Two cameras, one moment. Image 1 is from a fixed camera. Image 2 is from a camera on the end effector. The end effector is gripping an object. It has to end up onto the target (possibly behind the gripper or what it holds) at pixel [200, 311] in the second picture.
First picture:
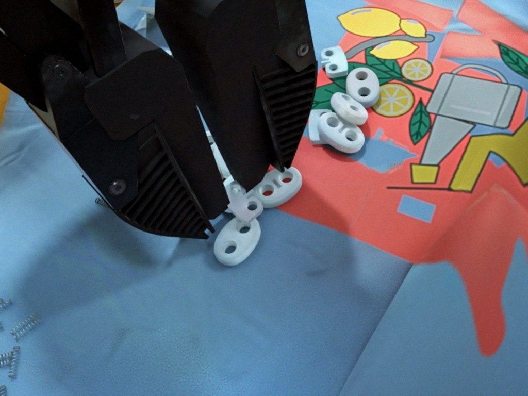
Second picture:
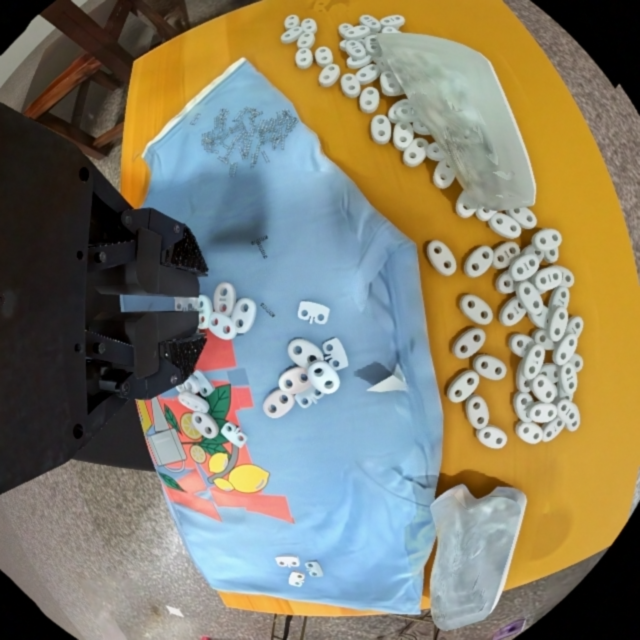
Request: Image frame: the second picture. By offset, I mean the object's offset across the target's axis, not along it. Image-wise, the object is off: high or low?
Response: High
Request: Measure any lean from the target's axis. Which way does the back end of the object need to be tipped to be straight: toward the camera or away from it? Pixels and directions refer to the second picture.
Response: The back end needs to be tipped toward the camera.
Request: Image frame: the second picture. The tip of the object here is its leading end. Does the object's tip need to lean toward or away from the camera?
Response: It needs to lean away from the camera.
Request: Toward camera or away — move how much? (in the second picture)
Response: 8.7 mm toward the camera.
